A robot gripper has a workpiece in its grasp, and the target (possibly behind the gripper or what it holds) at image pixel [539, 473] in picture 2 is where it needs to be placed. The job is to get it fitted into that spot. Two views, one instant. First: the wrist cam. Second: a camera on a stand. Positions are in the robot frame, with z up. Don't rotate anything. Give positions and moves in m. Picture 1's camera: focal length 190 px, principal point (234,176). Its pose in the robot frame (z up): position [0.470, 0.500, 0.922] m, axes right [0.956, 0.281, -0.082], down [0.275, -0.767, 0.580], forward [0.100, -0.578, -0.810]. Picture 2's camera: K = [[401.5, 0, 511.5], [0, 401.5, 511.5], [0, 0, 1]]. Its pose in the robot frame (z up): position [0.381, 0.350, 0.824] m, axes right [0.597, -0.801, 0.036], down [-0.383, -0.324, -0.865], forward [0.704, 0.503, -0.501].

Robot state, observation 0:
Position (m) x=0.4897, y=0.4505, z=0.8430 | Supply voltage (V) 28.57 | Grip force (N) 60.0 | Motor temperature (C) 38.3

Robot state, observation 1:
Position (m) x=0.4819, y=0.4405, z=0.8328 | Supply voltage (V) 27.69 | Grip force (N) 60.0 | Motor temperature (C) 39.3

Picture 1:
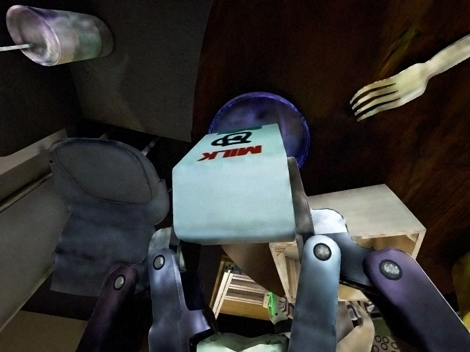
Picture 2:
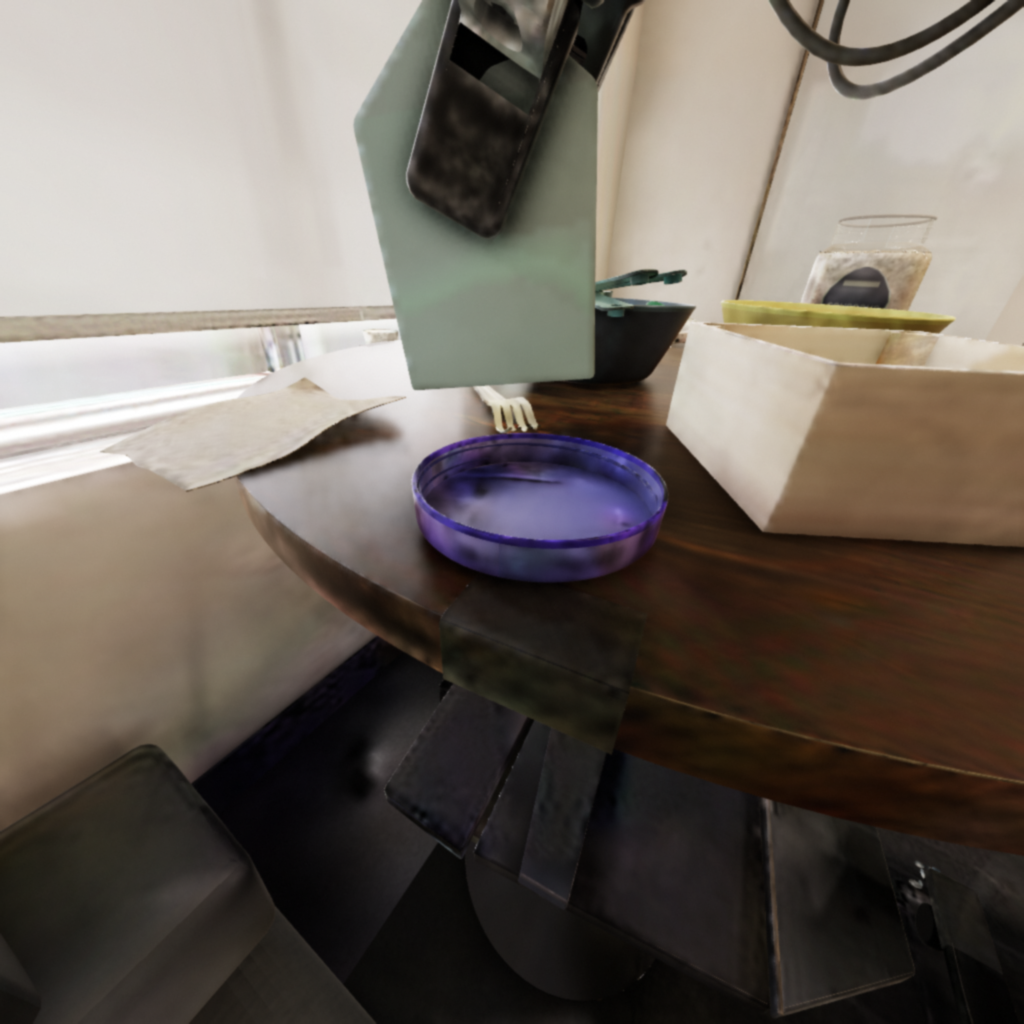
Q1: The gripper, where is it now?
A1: x=0.4819, y=0.4405, z=0.8328
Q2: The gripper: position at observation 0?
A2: x=0.4897, y=0.4505, z=0.8430
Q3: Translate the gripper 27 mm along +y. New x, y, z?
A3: x=0.4819, y=0.4675, z=0.8328
